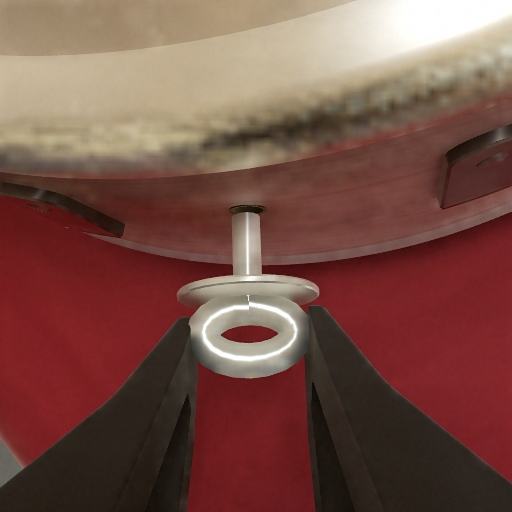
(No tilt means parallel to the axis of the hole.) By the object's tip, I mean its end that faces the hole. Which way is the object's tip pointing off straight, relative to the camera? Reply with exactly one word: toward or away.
away

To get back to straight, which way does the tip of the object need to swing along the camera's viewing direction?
Toward the camera

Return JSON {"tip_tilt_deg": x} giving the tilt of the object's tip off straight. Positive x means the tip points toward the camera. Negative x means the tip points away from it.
{"tip_tilt_deg": -6}

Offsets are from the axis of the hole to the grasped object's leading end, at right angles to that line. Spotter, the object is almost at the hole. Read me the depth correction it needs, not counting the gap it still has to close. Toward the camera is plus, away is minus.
-3.7 mm

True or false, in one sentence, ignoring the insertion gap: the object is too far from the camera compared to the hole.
False, it is not too far from the camera.

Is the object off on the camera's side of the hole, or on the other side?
the camera's side
